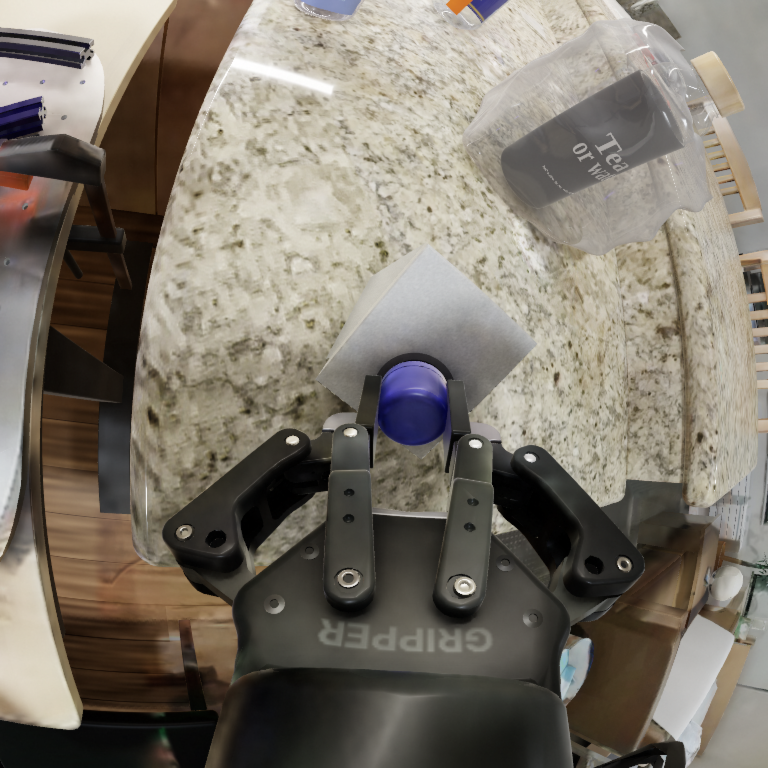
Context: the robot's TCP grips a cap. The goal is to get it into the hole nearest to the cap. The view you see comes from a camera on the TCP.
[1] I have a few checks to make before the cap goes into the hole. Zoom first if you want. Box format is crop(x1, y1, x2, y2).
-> crop(360, 330, 480, 450)
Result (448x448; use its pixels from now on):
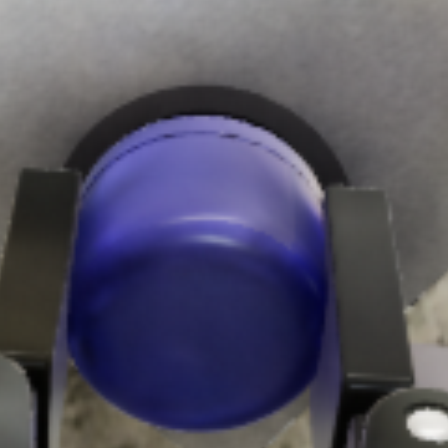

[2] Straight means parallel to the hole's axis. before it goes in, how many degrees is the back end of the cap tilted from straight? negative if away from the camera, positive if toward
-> -10°

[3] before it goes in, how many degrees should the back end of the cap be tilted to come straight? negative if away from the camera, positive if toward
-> +10°

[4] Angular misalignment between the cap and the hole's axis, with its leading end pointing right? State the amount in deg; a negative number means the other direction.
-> 0

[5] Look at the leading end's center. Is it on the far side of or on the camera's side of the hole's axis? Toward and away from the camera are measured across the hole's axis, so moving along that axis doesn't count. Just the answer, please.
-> camera's side

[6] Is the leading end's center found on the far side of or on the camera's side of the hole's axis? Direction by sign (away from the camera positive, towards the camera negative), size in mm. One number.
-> -3.3

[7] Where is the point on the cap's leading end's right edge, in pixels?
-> (327, 229)

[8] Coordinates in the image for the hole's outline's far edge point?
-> (199, 345)

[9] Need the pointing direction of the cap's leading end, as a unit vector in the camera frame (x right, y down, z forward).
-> [0.08, -0.52, 0.85]

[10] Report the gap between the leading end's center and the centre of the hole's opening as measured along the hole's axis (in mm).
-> 5.9 mm

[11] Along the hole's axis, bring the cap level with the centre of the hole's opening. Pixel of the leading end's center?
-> (202, 207)

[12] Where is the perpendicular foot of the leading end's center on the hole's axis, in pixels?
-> (202, 251)
